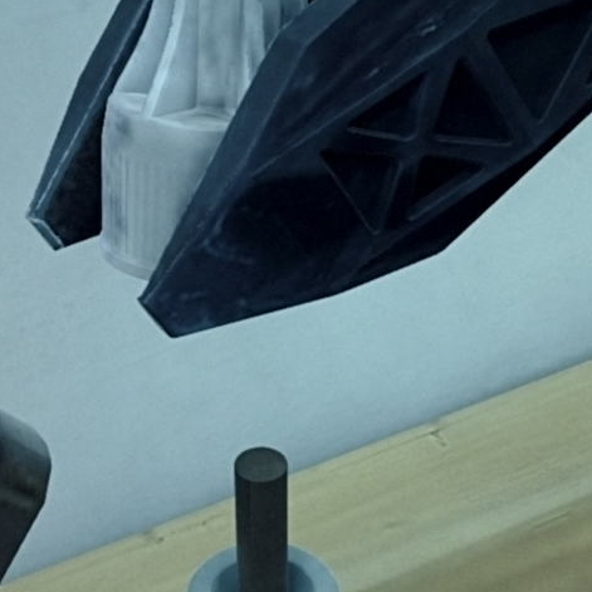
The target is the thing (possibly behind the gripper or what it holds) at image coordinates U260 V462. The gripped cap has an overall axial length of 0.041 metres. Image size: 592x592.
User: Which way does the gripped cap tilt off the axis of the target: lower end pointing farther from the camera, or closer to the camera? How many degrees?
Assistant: closer, 16 degrees
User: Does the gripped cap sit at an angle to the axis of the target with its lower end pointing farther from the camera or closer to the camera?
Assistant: closer
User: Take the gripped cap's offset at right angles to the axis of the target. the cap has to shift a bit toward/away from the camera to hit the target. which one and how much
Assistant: away, 3.3 mm
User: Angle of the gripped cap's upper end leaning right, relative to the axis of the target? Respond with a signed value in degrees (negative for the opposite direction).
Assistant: +4
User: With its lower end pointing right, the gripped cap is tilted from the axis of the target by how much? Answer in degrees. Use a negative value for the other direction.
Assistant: -4
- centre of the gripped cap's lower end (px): [224, 251]
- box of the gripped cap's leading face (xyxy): [99, 216, 347, 292]
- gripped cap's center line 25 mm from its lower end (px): [230, 27]
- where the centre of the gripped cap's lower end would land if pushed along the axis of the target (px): [233, 480]
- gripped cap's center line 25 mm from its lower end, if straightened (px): [216, 48]
